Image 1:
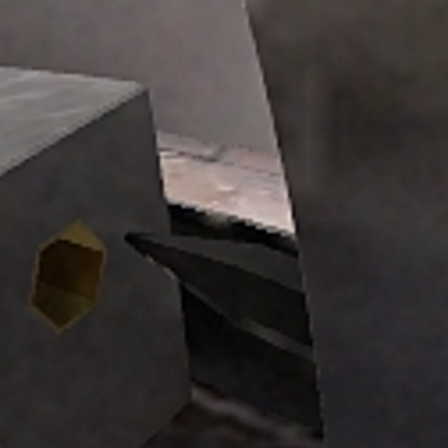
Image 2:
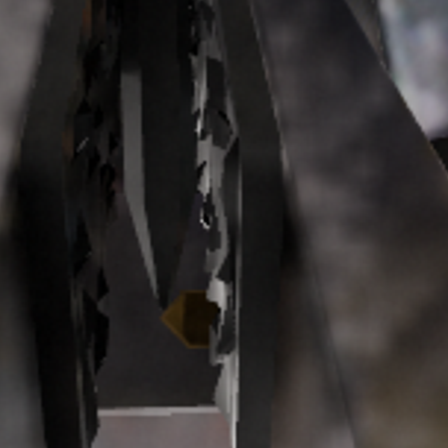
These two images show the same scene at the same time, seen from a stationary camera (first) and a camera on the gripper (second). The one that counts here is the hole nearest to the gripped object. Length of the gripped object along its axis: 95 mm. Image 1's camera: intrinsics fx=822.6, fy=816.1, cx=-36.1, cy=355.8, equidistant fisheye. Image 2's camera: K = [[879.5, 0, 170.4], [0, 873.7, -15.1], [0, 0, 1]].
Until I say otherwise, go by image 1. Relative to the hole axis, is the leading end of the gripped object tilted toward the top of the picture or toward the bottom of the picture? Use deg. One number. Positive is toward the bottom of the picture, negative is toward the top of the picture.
-4
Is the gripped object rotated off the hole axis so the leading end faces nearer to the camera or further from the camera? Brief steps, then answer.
Leading end at (126, 236)
10 mm back along its center line: (212, 271)
If it were straight, that would be at (209, 262)
The difference has a component of 5.8 px further from the camera
At about 5.79 px/mm, that's 5.8 / 5.79 = 1.0 mm
Its rear end leans asin(1.0 / 10) = 6° that way, so its leading end points nearer to the camera
So: nearer
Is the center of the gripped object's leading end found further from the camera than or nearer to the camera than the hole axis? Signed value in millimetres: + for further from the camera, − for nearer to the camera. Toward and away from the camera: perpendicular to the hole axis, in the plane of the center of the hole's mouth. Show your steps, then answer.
Image 1: leading end at (126, 236), hole at (69, 277)
Image 2: leading end at (163, 308), hole at (209, 317)
Let g be the gap along the axis, d the offset away from image 1's camera, and s the offset downward in image 1
s ≈ -5.6 mm
In image 1 it looks 3.9 mm out along the axis: 0.76 g + 0.65 d + 0.03 s = 3.9
In image 2 it looks -5.1 mm across the axis (right is positive): -0.82 d + 0.57 s = -5.1
Solving: g = 3.4 mm, d = 2.3 mm
So: 2.3
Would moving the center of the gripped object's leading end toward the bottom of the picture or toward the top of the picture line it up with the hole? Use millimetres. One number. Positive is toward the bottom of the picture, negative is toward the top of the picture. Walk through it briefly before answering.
Leading end at (126, 236), hole at (69, 277)
Gap along the axis ≈ 3.3 mm
Pushed straight in, it lands at (101, 228)
Its miss has a component of 56.1 px toward the top of the picture
Scale that way ≈ 10.02 px/mm
Offset = 56.1 / 10.02 = 5.6 mm
So: 5.6
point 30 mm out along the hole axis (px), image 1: (342, 382)
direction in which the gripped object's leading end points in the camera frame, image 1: [-0.67, -0.39, 0.63]
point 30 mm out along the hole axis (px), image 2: (218, 76)
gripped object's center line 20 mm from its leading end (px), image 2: (159, 137)
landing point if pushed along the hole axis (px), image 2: (163, 333)
